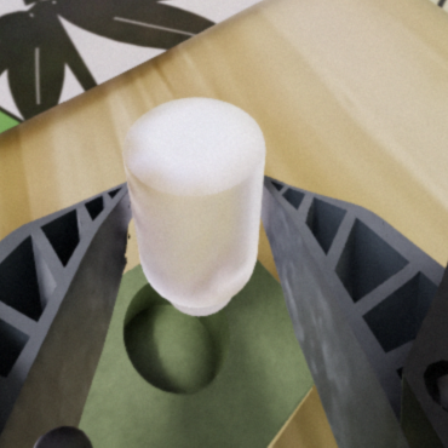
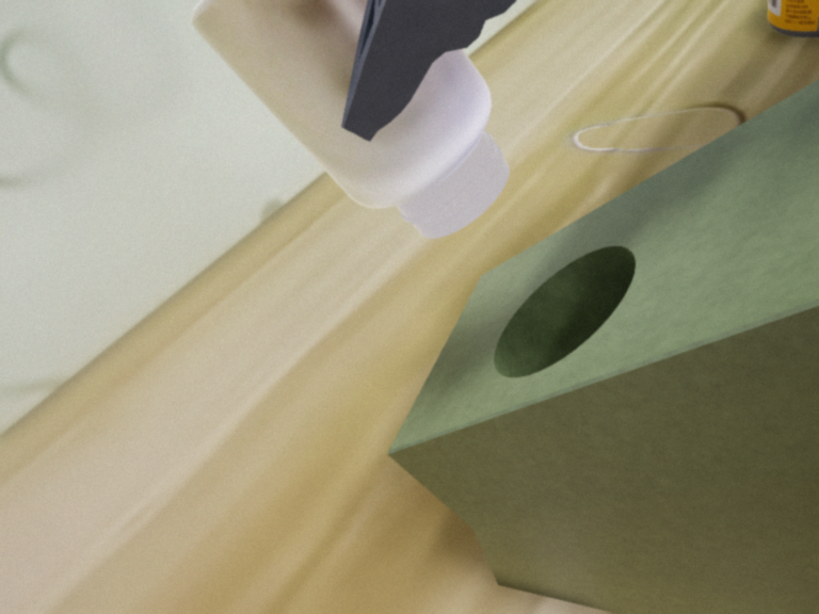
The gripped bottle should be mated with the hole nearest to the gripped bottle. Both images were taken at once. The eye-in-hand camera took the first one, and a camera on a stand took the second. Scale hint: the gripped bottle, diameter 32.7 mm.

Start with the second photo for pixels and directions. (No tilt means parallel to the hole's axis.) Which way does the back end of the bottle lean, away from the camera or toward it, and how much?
Toward the camera, 15 degrees.

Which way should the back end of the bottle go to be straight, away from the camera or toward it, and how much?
Away from the camera, 15 degrees.

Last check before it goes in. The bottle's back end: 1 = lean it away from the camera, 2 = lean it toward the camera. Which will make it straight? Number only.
1

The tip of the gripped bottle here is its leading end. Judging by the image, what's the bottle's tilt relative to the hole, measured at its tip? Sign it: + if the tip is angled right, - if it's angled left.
-4°

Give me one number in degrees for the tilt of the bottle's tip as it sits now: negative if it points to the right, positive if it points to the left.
+4°

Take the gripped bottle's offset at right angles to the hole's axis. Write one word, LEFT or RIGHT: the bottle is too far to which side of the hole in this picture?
RIGHT

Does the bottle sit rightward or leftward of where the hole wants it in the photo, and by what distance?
Rightward, 1.5 mm
